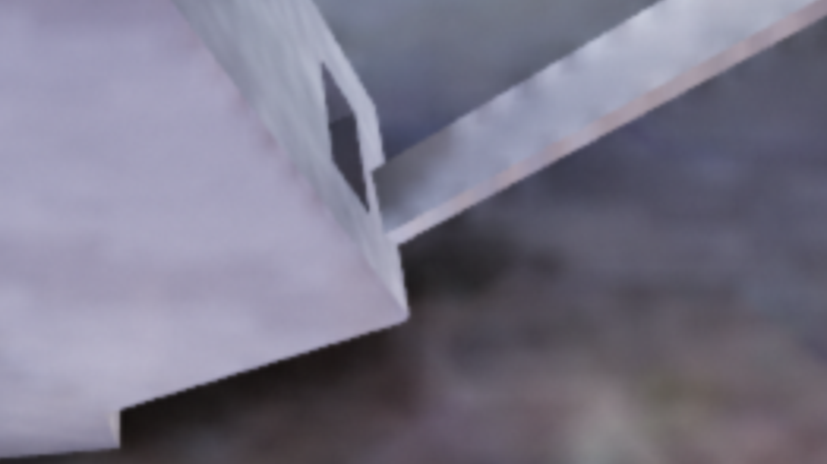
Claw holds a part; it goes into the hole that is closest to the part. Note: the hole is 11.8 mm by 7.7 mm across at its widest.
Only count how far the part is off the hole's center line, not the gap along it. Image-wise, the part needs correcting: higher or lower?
Higher

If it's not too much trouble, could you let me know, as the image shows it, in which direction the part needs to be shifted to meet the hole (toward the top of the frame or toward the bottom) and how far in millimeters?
Toward the top of the frame, 6 mm

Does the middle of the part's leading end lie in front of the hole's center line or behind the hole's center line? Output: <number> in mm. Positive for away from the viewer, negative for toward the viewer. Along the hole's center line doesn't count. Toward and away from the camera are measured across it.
-7

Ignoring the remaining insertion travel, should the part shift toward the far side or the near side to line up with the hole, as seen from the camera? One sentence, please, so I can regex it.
It should shift toward the far side.

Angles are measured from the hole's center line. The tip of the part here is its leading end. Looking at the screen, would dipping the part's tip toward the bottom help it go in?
No

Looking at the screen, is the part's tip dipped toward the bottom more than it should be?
Yes

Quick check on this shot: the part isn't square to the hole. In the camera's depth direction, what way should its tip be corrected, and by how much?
Toward the camera, 10°

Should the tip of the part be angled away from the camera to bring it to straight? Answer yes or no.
no

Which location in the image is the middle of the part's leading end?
(384, 207)

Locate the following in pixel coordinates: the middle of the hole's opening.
(344, 135)

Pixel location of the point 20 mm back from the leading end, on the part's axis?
(626, 76)

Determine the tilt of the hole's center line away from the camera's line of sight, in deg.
77°

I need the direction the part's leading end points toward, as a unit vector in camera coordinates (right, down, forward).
[-0.80, 0.40, 0.45]

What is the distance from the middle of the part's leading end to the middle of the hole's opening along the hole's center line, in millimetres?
3 mm

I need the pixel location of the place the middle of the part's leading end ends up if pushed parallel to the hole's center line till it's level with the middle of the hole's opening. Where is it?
(353, 218)

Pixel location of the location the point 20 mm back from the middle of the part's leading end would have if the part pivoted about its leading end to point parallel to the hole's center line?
(644, 117)

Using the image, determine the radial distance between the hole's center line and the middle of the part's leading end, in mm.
9 mm
